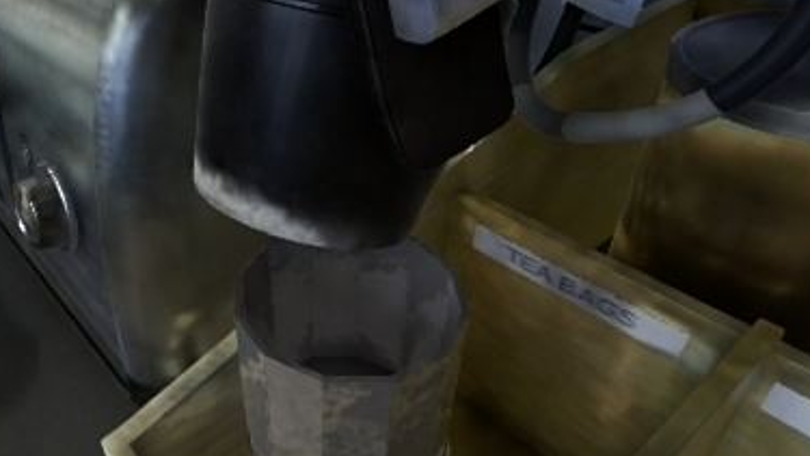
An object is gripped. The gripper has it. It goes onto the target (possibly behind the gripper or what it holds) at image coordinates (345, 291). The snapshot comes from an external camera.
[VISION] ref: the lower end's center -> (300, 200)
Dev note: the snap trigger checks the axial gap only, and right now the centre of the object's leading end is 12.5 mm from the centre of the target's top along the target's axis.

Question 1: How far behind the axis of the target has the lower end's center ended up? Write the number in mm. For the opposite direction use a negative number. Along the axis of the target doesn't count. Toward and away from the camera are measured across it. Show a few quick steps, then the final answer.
Lower end at (300, 200), target at (345, 291)
Gap along the axis ≈ 12.5 mm
Pushed straight on, it lands at (301, 242)
Its miss has a component of 48.1 px away from the viewer
Scale that way ≈ 2.95 px/mm
Offset = 48.1 / 2.95 = 16.3 mm
Final answer: 16.3
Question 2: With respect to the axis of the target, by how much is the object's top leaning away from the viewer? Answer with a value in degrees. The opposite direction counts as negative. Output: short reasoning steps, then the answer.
If it were straight, the object would be seen about 53° from end-on
It's seen about 70° from end-on
Its top leans 70 - 53 = 17° away from the viewer, so its lower end points toward the viewer
Final answer: 17
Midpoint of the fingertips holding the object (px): (367, 111)
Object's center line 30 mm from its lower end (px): (336, 71)
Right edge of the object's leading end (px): (410, 227)
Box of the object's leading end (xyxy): [192, 159, 411, 254]
